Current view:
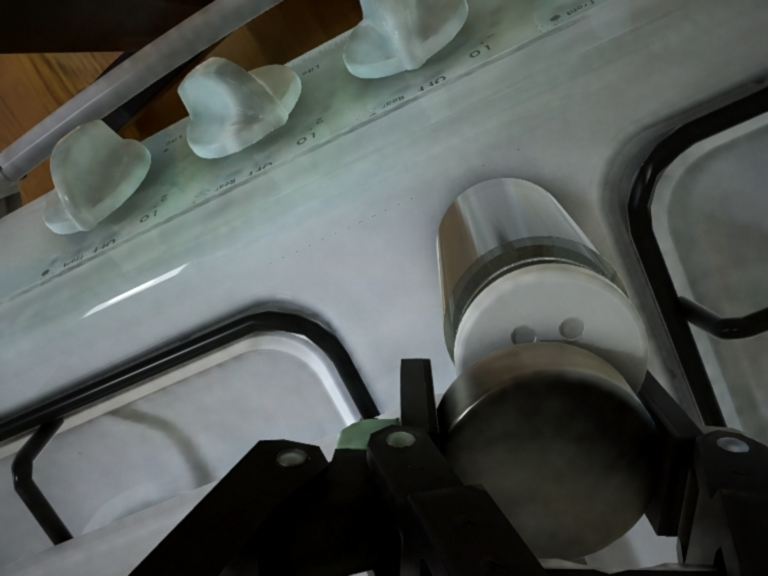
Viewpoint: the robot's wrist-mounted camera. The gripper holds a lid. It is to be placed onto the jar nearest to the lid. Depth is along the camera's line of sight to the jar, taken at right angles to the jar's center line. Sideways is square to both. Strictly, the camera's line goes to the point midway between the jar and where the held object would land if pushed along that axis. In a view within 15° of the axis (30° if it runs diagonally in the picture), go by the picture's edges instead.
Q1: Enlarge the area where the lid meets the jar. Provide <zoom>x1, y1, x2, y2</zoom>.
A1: <zoom>300, 136, 740, 576</zoom>
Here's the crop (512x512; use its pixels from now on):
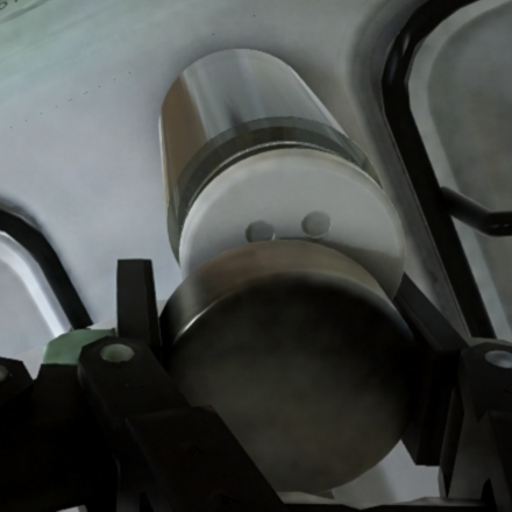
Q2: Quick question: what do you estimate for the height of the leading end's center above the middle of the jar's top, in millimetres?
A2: 1.7
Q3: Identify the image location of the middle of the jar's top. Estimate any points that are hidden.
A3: (293, 264)
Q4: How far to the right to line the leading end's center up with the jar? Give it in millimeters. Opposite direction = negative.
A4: 8.1
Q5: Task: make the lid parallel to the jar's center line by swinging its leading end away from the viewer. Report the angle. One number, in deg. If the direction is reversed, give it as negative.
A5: 1
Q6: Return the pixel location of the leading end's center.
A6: (272, 348)
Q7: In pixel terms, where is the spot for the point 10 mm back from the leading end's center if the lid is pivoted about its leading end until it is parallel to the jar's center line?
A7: (281, 380)
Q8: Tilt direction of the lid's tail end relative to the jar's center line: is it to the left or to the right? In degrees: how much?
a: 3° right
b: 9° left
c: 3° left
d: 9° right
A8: a
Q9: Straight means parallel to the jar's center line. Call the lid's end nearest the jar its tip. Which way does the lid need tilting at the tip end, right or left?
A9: Right
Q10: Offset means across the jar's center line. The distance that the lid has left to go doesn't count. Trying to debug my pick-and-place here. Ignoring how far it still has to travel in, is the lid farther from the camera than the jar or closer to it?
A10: Farther
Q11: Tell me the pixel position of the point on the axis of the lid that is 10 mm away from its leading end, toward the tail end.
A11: (284, 380)
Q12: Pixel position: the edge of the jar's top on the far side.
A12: (323, 357)
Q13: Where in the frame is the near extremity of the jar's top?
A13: (260, 163)
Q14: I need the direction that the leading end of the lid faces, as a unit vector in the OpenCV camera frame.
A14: [0.00, -0.33, 0.94]
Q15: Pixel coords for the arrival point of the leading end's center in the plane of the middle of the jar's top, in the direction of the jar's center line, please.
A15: (271, 343)
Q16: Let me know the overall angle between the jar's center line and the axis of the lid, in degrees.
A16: 3
